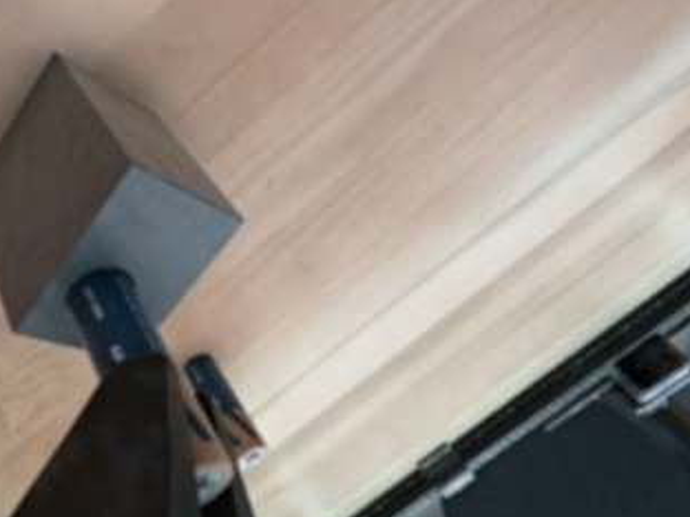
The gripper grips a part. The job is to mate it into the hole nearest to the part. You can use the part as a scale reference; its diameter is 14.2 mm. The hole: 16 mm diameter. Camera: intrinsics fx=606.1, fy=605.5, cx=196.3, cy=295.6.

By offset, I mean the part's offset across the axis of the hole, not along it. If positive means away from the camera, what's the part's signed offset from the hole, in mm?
-1.8 mm
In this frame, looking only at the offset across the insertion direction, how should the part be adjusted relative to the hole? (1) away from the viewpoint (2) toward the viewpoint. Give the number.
1
